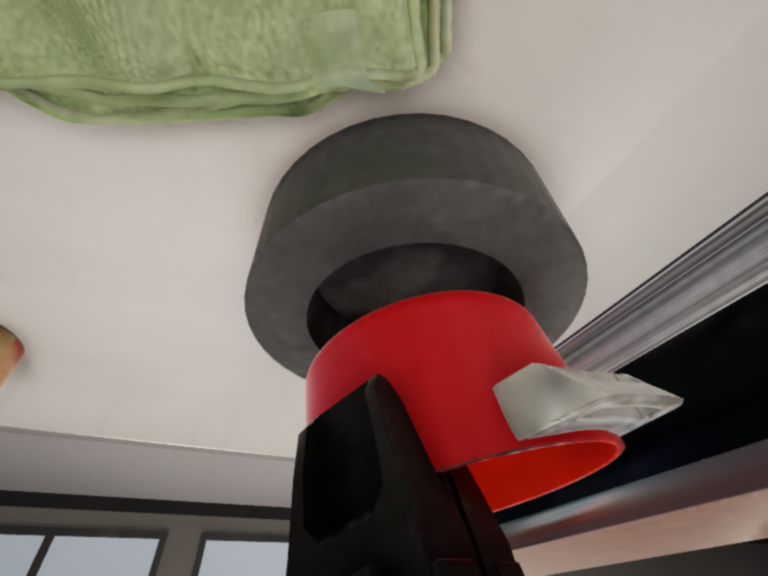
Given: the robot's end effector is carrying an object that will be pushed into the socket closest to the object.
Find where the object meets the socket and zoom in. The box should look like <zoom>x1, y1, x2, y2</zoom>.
<zoom>190, 60, 630, 500</zoom>
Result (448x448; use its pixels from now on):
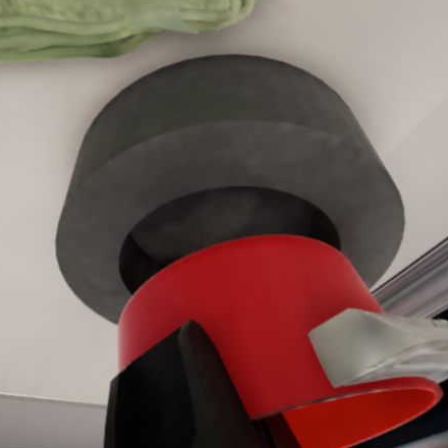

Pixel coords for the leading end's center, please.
(233, 301)

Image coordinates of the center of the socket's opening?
(228, 269)

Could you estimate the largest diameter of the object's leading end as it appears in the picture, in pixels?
219 px

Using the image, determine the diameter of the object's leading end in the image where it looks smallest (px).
104 px

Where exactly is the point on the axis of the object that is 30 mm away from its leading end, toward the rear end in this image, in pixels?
(260, 388)

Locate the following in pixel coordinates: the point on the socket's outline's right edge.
(339, 256)

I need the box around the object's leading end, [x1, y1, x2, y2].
[124, 230, 336, 349]

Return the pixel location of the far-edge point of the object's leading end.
(237, 343)

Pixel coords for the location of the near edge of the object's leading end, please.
(227, 236)

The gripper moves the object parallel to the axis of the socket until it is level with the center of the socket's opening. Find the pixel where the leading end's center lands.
(228, 262)

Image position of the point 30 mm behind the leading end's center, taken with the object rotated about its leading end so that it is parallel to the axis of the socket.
(244, 388)

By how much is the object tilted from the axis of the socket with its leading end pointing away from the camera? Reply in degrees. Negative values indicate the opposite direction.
-4.1

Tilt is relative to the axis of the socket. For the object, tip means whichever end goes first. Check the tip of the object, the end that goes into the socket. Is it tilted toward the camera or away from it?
Toward the camera

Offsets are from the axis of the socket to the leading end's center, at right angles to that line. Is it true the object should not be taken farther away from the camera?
No

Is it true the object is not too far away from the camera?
Yes
